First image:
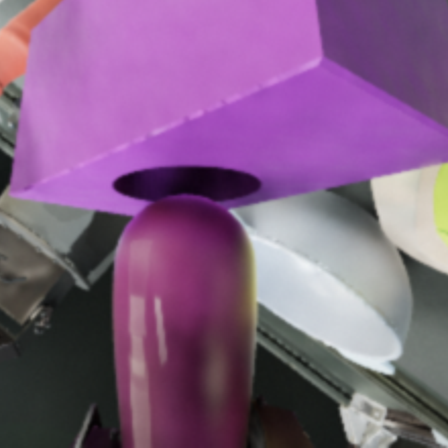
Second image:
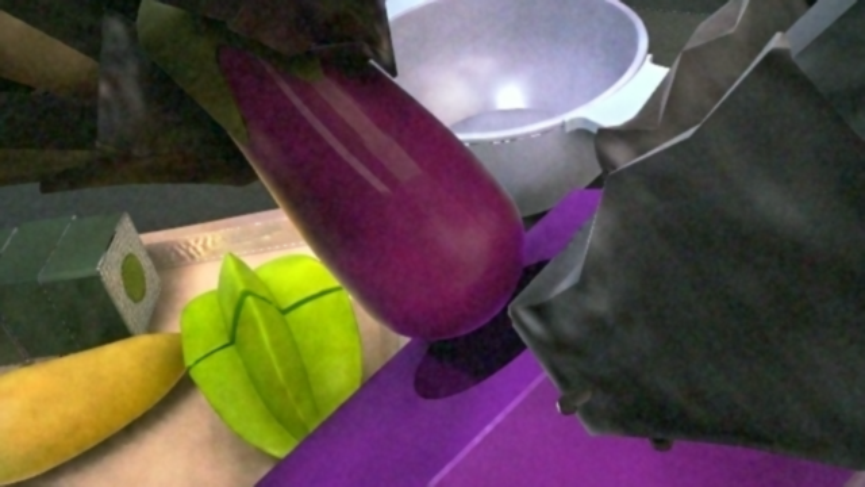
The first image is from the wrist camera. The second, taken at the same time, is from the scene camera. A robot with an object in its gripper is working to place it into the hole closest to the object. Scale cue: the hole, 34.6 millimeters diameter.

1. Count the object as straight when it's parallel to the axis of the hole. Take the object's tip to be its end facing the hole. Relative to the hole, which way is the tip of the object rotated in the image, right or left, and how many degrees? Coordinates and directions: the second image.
Right, 3 degrees

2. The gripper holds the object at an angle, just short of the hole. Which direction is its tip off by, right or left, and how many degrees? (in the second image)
Right, 3 degrees

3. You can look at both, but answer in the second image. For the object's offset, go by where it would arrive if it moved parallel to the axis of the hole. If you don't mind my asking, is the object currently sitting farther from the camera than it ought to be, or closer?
farther

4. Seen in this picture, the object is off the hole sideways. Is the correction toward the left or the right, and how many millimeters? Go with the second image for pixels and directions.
Toward the left, 1.4 mm

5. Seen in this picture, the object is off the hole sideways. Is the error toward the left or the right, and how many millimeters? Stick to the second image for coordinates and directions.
Toward the right, 1.4 mm

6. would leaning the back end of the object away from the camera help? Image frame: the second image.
yes
